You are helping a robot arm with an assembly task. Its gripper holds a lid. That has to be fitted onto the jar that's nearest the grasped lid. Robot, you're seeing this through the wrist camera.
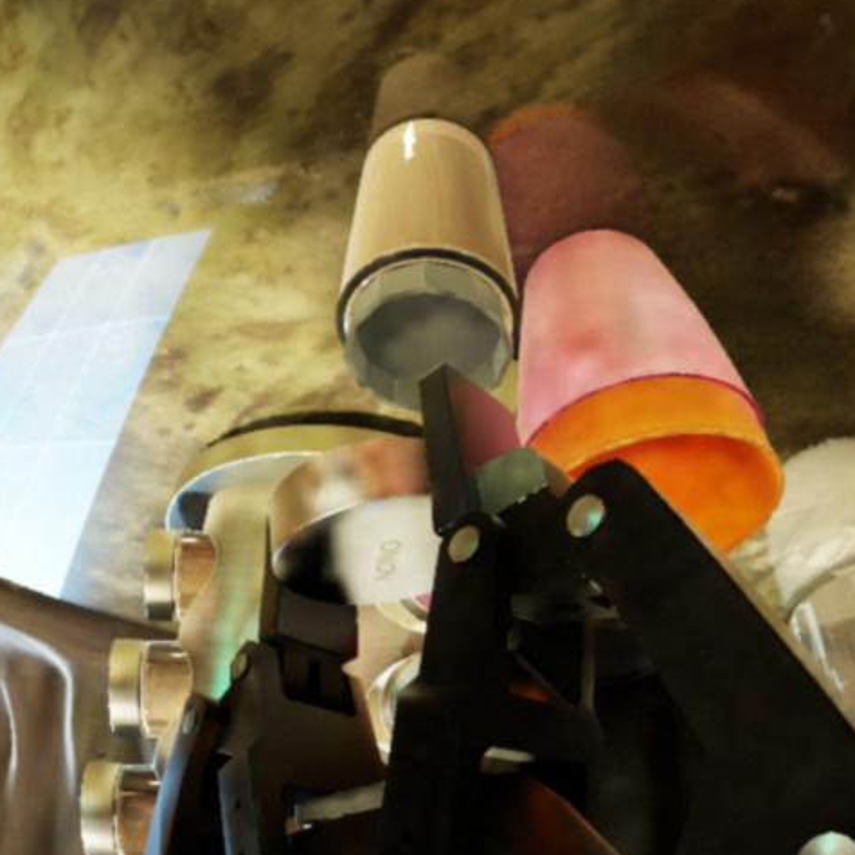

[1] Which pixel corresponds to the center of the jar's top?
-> (428, 355)

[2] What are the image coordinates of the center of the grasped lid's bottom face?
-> (377, 504)

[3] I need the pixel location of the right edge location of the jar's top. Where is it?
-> (512, 360)

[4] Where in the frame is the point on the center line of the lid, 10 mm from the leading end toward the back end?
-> (385, 548)

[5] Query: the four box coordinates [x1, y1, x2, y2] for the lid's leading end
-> [269, 436, 481, 556]

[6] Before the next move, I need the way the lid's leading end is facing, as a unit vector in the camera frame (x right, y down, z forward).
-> [-0.16, -0.77, 0.62]

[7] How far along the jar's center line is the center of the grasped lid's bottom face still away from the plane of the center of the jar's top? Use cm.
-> 3.20 cm

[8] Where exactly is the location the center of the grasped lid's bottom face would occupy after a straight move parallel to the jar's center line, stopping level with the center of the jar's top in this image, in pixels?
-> (385, 390)

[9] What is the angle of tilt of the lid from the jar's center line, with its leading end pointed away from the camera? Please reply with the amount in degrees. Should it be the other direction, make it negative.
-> -2

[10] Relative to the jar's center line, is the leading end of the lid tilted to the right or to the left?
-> Left

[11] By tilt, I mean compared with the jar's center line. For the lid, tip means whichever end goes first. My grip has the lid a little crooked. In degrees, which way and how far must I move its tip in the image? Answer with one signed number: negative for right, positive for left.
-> -12°

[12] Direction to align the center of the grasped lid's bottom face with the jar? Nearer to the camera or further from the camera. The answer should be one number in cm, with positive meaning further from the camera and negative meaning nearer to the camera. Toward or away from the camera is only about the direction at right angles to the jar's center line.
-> -1.15

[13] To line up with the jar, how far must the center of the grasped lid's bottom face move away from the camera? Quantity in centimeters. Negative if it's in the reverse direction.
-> -1.15

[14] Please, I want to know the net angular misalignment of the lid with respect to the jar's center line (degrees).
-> 12 deg
